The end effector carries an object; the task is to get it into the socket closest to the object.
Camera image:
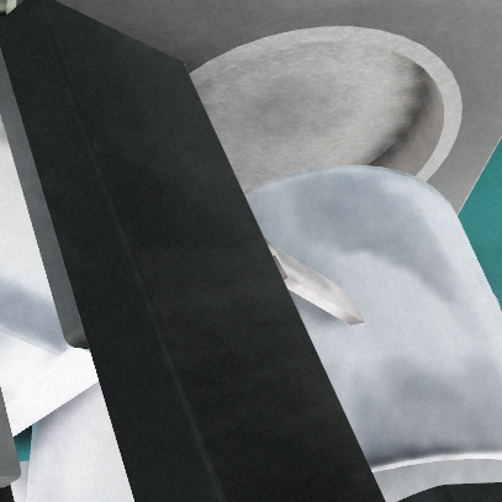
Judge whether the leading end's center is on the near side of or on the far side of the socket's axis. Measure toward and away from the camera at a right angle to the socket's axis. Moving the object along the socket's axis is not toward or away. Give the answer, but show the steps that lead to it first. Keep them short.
Leading end at [309, 256], socket at [294, 150]
Gap along the axis ≈ 22.4 mm
Pushed straight in, it lands at [282, 165]
Its miss has a component of 11.0 px to the far side
Scale that way ≈ 3.04 px/mm
Offset = 11.0 / 3.04 = 3.6 mm
Final answer: Far side
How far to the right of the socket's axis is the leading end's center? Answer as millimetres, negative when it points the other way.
-3.3
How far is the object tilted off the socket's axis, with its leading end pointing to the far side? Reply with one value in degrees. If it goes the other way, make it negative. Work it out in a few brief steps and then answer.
Leading end at [309, 256]
30 mm back along its center line: [353, 400]
If it were straight, that would be at [352, 401]
The difference has a component of 1.1 px to the near side
At about 2.59 px/mm, that's 1.1 / 2.59 = 0.4 mm
Its tail end leans asin(0.4 / 30) = 1° that way, so its leading end points to the far side
Final answer: 1
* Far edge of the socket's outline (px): [318, 231]
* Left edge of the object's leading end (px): [171, 295]
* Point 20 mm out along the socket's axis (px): [320, 231]
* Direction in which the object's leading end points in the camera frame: [-0.12, -0.72, 0.68]
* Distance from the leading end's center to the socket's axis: 4.9 mm
